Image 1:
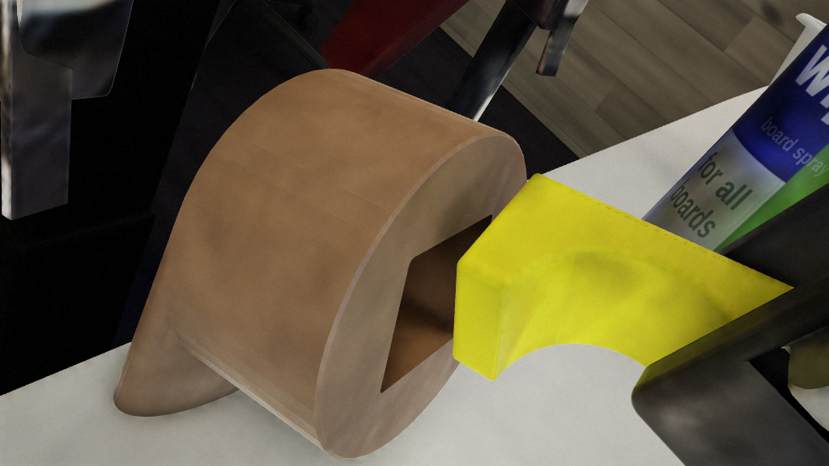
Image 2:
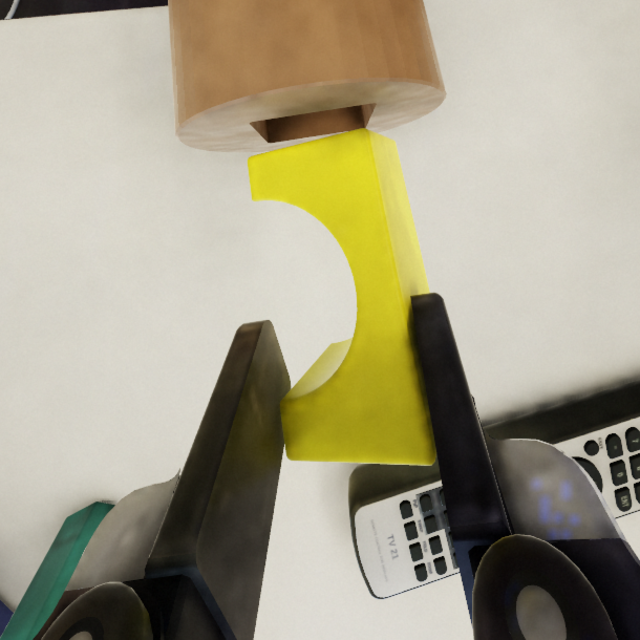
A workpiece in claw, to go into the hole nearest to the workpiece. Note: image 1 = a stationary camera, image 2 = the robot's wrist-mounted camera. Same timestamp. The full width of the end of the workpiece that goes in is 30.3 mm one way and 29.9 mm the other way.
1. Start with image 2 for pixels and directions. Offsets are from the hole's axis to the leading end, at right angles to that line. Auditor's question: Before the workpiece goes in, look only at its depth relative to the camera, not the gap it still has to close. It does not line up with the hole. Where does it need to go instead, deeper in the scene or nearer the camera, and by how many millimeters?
Deeper in the scene, 13 mm

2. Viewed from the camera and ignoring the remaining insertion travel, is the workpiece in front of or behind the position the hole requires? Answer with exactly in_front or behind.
in_front

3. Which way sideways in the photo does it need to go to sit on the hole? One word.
left

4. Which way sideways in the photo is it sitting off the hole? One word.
right
